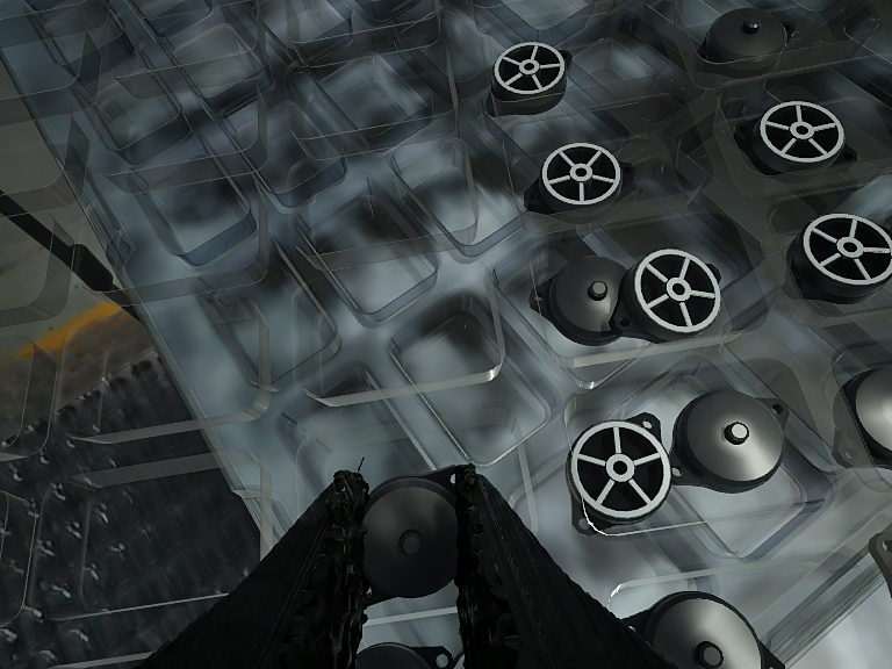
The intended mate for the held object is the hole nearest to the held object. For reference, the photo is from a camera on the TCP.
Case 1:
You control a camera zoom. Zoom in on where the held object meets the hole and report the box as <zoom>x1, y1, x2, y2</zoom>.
<zoom>220, 239, 650, 669</zoom>
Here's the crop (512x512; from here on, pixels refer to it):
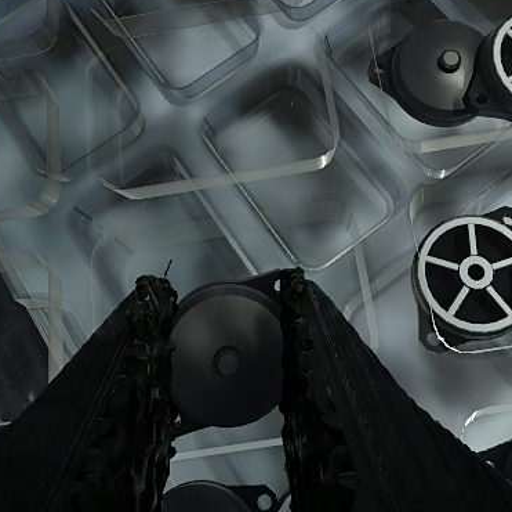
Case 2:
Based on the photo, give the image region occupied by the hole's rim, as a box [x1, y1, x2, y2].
[94, 192, 387, 411]
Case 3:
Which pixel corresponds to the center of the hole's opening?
(232, 297)
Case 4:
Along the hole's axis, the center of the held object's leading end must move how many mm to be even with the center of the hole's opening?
Hard to tell when looking along the axis: roughly 2 to 14 mm. A look from the side would help.
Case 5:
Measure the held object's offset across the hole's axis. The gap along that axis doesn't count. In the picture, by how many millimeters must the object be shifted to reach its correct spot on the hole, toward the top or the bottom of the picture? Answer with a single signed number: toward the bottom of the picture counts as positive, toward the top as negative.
-7.9 mm
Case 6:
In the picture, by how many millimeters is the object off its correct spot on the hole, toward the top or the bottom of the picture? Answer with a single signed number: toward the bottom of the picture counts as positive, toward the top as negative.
+7.9 mm
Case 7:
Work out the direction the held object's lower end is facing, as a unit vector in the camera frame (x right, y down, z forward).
[-0.06, 0.09, 0.99]
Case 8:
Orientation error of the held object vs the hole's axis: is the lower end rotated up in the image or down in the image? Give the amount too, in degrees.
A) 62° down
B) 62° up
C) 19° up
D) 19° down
C
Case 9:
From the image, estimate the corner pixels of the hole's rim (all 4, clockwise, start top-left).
(94, 233), (353, 192), (387, 368), (99, 411)
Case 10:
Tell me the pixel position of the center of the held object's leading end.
(228, 348)
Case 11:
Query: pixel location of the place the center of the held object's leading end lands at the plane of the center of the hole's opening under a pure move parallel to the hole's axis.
(233, 351)
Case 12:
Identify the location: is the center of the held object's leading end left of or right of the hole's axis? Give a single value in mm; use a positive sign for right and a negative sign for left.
0.3
